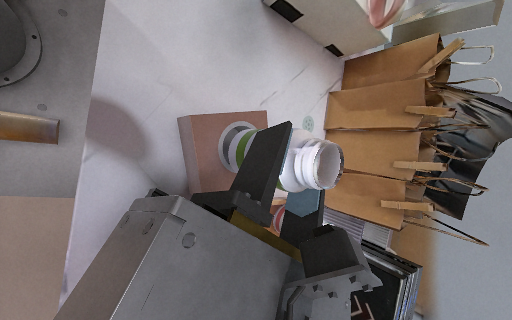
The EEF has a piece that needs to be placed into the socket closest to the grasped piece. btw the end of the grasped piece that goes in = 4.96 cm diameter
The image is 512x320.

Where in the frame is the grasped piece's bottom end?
(247, 152)
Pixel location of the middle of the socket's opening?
(242, 147)
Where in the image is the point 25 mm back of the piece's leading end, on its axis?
(262, 155)
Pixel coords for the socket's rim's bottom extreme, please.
(239, 169)
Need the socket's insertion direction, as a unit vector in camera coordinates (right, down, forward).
[-0.60, -0.12, 0.79]
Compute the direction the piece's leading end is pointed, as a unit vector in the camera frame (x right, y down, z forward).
[-0.59, -0.12, 0.80]
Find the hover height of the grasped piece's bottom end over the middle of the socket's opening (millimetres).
25.5
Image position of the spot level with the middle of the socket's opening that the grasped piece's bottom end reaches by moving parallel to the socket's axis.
(235, 151)
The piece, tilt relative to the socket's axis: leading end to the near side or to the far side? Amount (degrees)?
1° to the far side
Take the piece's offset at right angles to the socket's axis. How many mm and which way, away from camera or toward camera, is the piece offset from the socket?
8.6 mm toward the camera.
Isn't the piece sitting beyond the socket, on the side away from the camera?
No
